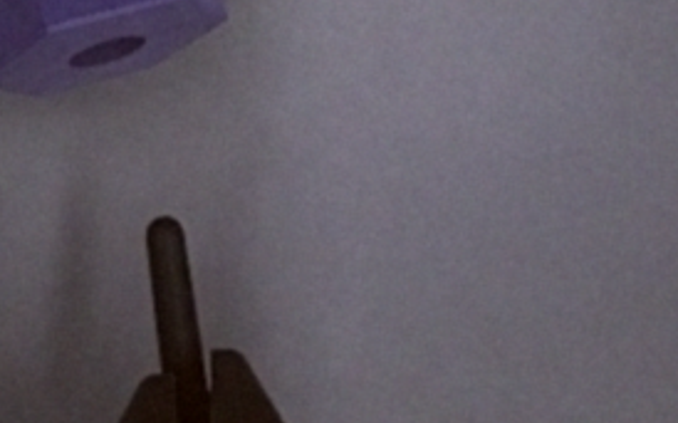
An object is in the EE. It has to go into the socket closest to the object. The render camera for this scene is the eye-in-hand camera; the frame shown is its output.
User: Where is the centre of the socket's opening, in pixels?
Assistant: (107, 52)

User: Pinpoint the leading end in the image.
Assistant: (162, 217)

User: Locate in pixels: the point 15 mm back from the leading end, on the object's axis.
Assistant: (181, 355)

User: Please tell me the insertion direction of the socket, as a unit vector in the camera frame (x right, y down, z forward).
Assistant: [-0.31, -0.91, 0.27]

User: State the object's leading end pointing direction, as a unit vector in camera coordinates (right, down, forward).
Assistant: [-0.13, -0.99, -0.09]

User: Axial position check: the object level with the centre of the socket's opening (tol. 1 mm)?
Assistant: No

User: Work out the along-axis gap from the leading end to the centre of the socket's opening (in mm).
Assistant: 16.7 mm

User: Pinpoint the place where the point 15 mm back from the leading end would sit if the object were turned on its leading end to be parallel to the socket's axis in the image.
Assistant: (207, 362)

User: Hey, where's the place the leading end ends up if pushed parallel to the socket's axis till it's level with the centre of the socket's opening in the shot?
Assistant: (115, 68)

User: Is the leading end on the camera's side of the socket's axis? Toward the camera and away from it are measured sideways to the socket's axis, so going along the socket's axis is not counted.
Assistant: No

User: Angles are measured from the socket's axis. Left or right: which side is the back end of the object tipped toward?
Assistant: Left

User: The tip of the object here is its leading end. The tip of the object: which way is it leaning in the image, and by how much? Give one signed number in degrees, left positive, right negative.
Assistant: -9°

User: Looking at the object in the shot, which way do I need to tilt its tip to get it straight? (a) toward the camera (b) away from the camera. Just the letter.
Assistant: b

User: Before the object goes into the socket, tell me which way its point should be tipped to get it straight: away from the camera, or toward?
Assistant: Away
